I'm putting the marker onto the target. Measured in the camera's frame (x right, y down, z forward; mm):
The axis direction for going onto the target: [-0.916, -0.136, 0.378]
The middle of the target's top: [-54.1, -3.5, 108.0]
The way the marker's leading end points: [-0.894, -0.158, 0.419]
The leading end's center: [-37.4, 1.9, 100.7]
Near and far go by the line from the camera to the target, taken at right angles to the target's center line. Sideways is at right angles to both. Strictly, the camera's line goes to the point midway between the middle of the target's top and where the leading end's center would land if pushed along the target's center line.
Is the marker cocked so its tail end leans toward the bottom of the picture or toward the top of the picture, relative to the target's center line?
down
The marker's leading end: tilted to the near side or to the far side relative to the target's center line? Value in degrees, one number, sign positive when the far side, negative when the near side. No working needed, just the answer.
2
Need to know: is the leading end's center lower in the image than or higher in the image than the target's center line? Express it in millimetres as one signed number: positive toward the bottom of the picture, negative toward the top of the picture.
2.8
